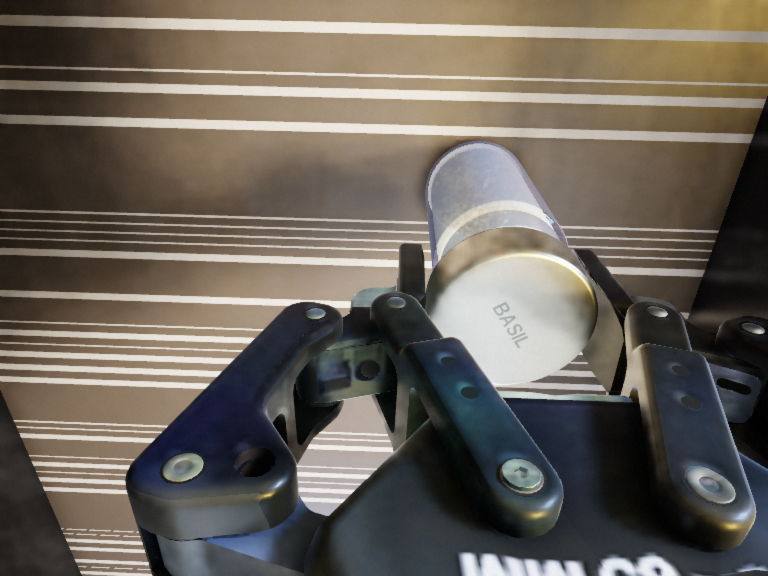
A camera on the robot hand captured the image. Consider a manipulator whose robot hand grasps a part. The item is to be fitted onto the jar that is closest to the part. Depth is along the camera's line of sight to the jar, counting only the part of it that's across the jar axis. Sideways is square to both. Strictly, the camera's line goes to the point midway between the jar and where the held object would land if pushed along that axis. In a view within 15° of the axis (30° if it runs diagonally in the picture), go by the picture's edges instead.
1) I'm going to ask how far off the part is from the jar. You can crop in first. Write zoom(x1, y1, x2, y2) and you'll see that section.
zoom(330, 140, 630, 440)
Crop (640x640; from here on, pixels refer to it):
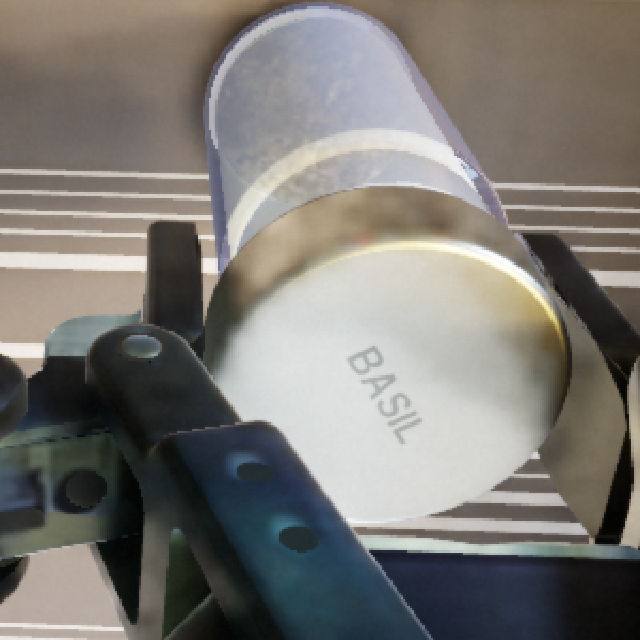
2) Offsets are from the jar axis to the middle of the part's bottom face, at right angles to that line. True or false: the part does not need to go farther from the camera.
False
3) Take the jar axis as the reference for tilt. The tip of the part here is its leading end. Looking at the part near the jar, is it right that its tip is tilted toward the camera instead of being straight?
Yes
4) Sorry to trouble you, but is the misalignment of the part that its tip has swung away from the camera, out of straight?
No
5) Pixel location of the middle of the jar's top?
(364, 272)
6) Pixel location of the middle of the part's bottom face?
(370, 332)
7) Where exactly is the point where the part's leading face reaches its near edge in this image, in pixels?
(324, 193)
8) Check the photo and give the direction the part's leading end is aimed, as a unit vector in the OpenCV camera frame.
[0.02, -0.55, 0.83]
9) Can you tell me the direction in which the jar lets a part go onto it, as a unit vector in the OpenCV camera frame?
[0.03, -0.50, 0.87]
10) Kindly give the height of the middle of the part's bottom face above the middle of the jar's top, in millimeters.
21.3
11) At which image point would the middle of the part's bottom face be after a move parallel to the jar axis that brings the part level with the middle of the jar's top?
(347, 260)
